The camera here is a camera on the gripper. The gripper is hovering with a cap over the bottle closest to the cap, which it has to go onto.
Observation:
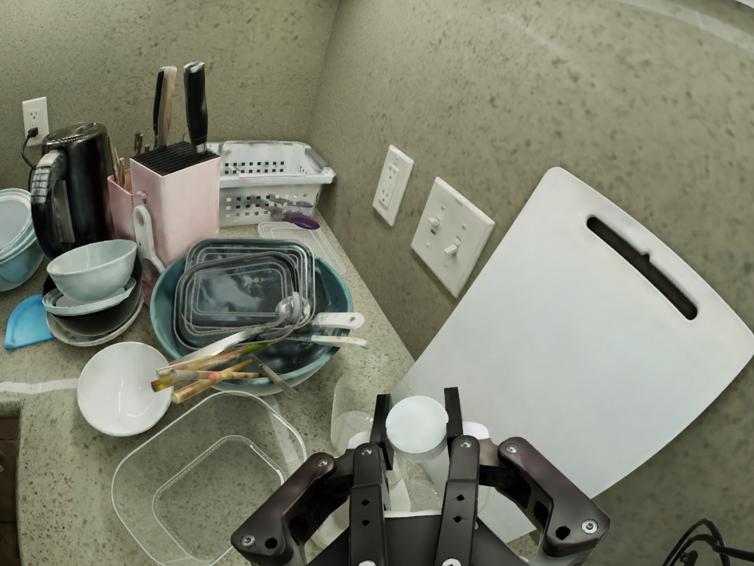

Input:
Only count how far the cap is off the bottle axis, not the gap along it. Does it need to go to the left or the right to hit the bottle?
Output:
left

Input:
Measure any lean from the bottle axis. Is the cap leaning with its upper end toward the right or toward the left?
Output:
Its upper end is leaning toward the left.

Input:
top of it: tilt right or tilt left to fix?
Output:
right

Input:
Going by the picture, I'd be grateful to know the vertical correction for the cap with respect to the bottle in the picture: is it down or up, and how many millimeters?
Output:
Down, 2.8 mm

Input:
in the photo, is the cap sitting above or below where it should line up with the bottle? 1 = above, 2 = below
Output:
1

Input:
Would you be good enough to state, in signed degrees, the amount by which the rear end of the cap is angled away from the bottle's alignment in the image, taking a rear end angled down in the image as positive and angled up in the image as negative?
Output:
+7°
